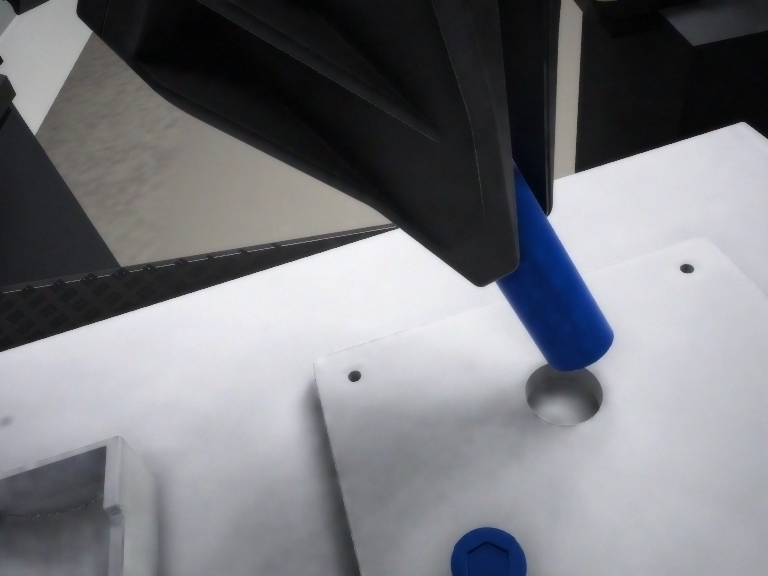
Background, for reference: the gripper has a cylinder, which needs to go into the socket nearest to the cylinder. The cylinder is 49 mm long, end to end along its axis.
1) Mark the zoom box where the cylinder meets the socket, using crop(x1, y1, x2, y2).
crop(410, 170, 720, 480)
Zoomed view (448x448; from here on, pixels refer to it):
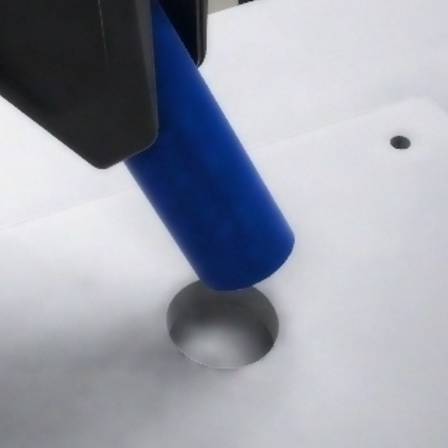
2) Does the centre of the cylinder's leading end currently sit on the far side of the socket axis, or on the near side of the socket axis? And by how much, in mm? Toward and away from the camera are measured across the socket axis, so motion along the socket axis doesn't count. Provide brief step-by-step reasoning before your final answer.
Leading end at (246, 256), socket at (221, 320)
Gap along the axis ≈ 9.2 mm
Pushed straight in, it lands at (243, 291)
Its miss has a component of 31.6 px to the far side
Scale that way ≈ 5.16 px/mm
Offset = 31.6 / 5.16 = 6.1 mm
Answer: far side, 6.1 mm
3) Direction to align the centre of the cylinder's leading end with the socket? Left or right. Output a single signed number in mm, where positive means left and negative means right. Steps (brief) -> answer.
Leading end at (246, 256), socket at (221, 320)
Gap along the axis ≈ 9.2 mm
Pushed straight in, it lands at (243, 291)
Its miss has a component of 20.0 px right
Scale that way ≈ 6.53 px/mm
Offset = 20.0 / 6.53 = 3.1 mm
Answer: 3.1
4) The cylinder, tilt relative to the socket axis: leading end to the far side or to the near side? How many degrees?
near side, 12°
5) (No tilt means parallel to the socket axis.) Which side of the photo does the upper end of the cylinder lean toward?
The left.
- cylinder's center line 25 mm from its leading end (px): (169, 133)
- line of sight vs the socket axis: 34°
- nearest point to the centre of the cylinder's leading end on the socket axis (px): (223, 286)
